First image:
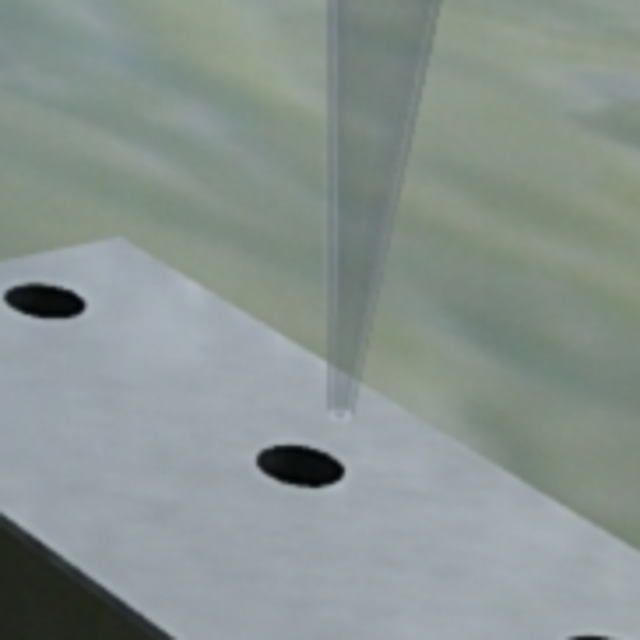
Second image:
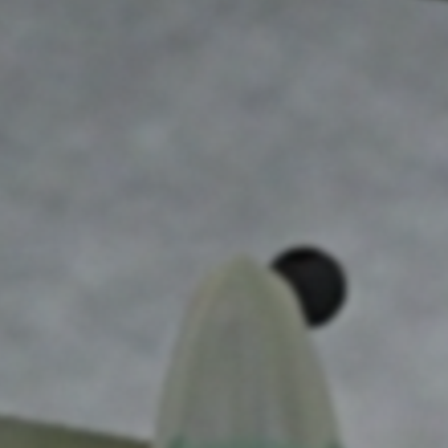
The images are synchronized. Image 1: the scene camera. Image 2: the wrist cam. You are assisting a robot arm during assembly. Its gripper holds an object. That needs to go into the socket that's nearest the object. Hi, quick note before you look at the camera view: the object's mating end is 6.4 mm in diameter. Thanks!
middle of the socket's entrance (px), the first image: (300, 465)
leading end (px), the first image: (339, 415)
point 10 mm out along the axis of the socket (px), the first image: (319, 351)
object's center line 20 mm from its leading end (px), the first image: (364, 177)
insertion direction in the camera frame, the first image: [-0.16, 0.85, 0.49]
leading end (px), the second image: (242, 264)
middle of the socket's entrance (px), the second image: (304, 288)
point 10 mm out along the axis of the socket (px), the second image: (308, 318)
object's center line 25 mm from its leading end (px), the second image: (243, 303)
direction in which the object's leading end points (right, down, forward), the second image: [0.01, 0.00, 1.00]
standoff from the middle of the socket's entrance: 7.9 mm
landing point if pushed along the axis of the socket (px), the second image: (241, 242)
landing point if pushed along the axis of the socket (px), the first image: (323, 506)
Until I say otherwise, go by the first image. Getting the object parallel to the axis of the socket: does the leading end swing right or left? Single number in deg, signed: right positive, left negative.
-3.4
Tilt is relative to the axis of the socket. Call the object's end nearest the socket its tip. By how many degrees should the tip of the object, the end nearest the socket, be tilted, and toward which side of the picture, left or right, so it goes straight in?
3.4° to the left
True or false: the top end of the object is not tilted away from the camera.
True
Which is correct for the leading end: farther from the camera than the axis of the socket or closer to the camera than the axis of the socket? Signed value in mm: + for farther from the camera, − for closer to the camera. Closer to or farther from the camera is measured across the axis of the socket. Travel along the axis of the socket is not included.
-6.2
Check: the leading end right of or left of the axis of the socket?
right
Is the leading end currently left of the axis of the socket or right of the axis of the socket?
right
